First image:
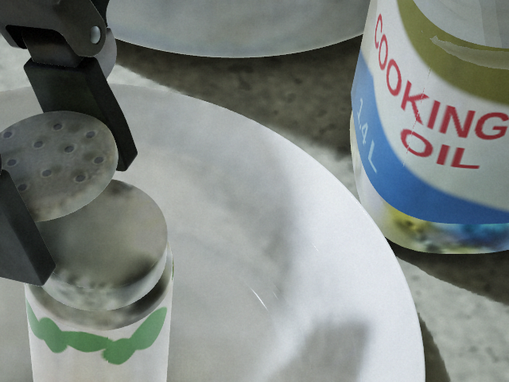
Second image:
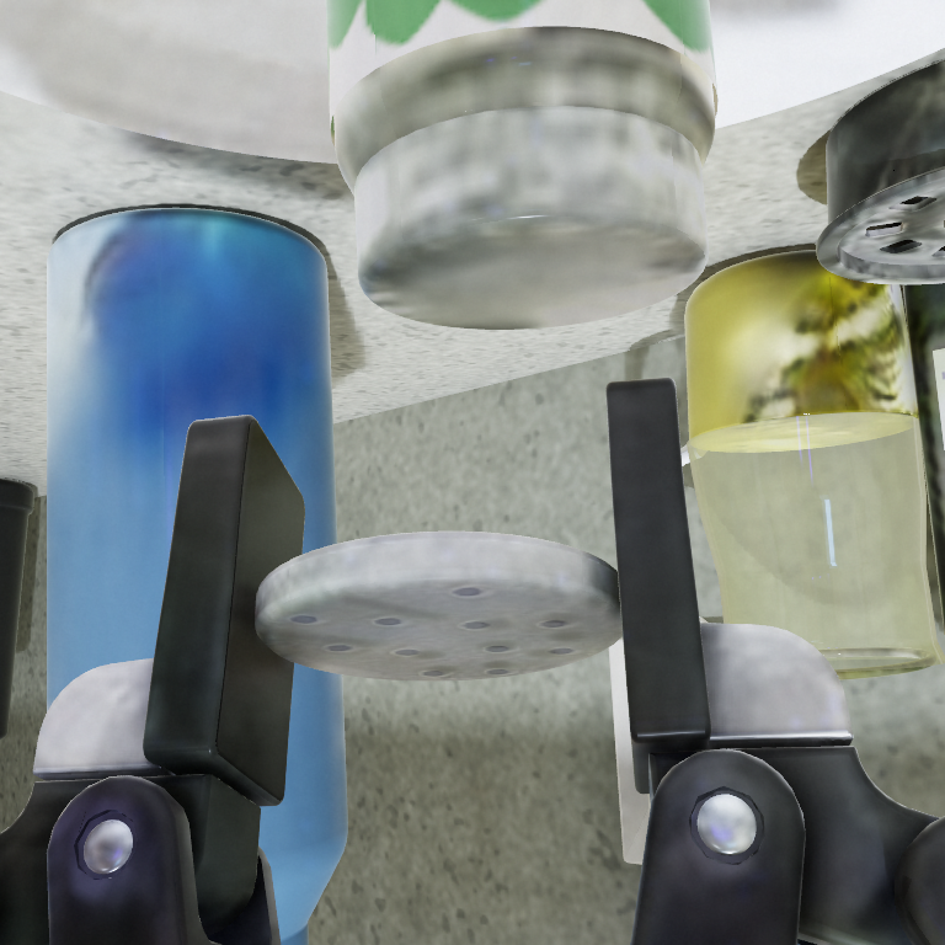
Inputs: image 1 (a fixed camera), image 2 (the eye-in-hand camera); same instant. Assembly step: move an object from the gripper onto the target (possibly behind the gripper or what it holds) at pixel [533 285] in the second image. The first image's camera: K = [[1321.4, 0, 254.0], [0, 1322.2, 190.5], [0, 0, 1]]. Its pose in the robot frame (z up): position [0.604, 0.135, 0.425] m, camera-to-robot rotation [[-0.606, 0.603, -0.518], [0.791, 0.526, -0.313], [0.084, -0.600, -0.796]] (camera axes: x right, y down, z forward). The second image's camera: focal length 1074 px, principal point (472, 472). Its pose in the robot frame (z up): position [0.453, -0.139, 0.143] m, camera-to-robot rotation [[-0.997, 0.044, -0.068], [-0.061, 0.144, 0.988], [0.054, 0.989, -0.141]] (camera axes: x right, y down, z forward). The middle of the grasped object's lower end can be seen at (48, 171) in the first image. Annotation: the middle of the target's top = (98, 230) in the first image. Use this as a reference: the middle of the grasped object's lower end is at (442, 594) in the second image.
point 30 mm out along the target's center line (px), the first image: (97, 168)
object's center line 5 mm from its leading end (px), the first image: (43, 158)
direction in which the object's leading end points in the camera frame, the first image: [0.16, 0.70, 0.70]
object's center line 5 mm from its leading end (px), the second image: (443, 639)
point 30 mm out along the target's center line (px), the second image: (549, 538)
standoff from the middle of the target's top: 35.8 mm
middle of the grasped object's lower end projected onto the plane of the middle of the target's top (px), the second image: (426, 271)
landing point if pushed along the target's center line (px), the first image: (53, 246)

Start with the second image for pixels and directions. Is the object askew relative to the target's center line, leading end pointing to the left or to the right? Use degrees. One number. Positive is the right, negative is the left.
1

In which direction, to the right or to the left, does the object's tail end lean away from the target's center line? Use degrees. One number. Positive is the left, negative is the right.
1

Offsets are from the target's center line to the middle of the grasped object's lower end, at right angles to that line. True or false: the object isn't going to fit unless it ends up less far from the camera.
False

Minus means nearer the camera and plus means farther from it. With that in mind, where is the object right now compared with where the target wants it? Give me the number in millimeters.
-7.3 mm

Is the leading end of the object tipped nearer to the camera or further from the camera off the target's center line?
further

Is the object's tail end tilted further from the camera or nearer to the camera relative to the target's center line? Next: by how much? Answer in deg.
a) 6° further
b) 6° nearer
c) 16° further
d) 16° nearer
d

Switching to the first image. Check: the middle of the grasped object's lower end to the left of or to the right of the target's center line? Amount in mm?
13.3 mm left

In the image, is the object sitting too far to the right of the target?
No
